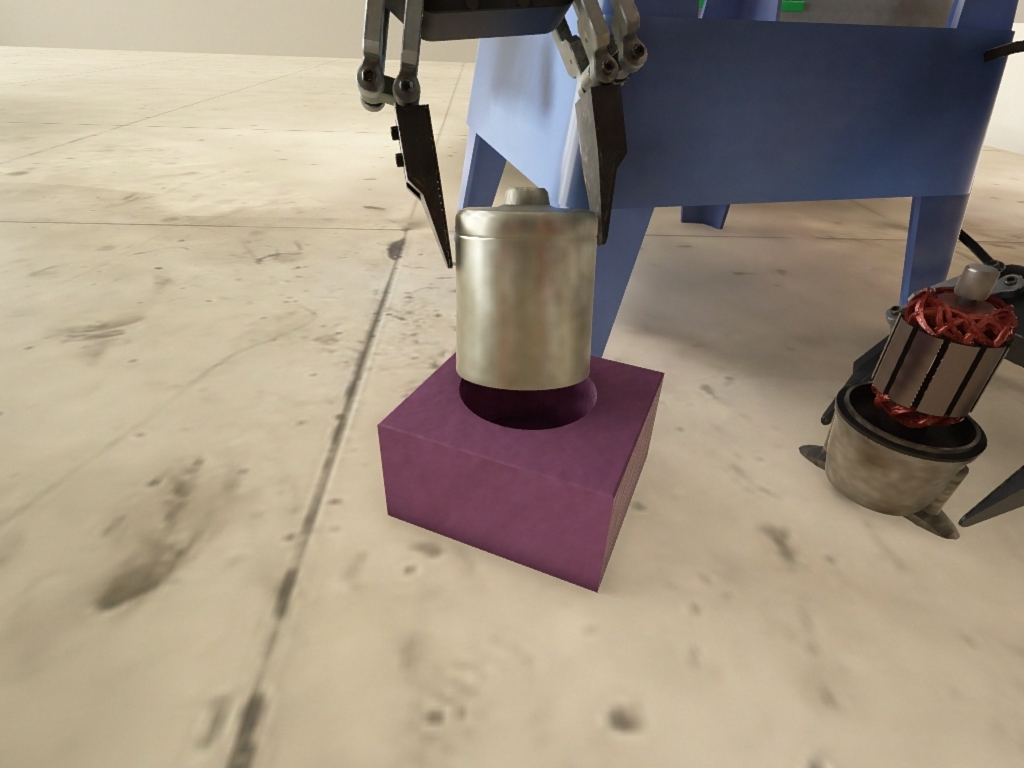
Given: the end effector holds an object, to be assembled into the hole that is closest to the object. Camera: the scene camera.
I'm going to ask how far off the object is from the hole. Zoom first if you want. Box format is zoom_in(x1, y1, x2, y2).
zoom_in(330, 110, 750, 530)
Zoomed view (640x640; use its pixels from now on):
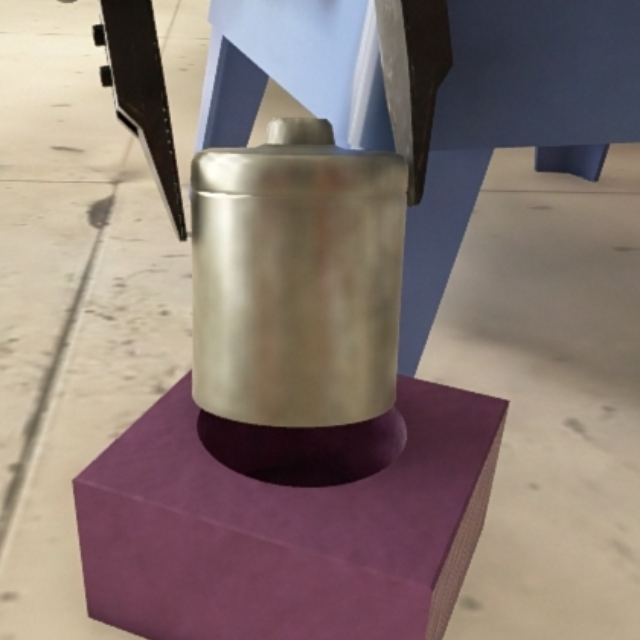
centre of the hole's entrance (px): (301, 423)
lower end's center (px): (293, 395)
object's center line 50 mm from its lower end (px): (298, 220)
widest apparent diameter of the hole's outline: 210 px
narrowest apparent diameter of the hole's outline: 115 px
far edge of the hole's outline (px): (304, 372)
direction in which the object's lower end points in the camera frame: [-0.02, 0.95, 0.31]
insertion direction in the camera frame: [-0.03, 0.84, 0.54]
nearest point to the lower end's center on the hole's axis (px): (303, 396)
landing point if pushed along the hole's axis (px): (292, 423)
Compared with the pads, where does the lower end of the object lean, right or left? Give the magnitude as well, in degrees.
left, 7.6 degrees
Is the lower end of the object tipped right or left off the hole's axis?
right
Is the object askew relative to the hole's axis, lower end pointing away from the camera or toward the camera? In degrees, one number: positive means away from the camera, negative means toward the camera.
-14.9
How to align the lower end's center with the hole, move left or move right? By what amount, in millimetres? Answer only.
right, 2.8 mm
